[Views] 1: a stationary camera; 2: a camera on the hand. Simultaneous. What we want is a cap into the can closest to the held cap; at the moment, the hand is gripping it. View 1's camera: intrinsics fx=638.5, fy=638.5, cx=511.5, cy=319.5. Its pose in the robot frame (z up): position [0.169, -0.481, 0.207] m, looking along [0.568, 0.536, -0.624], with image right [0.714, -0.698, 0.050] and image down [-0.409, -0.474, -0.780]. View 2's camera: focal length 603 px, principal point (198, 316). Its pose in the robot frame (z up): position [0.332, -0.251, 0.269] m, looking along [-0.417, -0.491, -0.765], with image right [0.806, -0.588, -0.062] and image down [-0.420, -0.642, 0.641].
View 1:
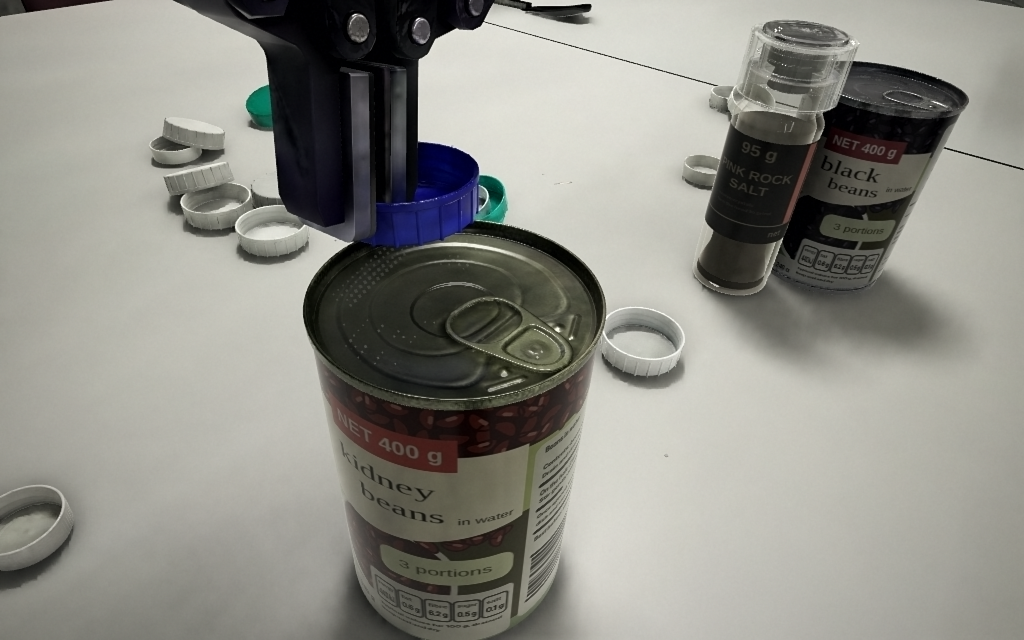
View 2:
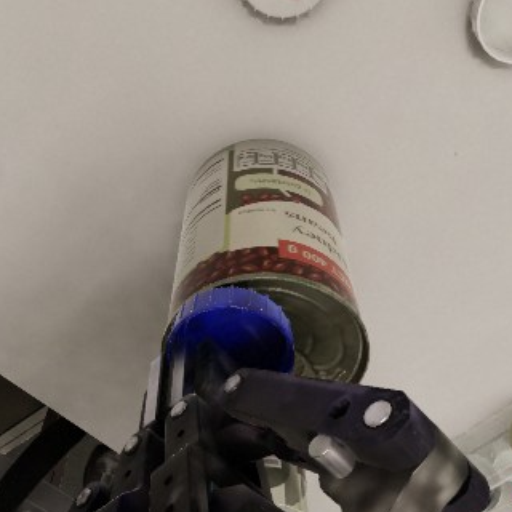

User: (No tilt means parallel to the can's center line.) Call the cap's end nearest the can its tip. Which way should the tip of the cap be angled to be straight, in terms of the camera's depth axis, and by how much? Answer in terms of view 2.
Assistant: Toward the camera, 3°
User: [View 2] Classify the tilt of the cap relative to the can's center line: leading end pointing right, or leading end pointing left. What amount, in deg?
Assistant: Right, 2°
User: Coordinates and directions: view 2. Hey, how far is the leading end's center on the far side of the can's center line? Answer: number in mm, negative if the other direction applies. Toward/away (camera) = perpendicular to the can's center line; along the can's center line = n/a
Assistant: -23
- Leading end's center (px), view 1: (404, 211)
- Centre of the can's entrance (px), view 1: (457, 293)
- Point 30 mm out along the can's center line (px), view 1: (457, 184)
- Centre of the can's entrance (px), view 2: (263, 361)
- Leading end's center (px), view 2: (231, 334)
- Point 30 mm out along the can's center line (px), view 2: (265, 425)
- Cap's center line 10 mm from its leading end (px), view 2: (230, 354)
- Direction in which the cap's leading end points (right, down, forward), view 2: [0.10, -0.60, 0.79]
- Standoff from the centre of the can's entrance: 11 mm
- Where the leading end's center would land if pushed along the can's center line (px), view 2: (232, 312)
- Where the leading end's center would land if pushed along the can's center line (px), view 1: (407, 247)
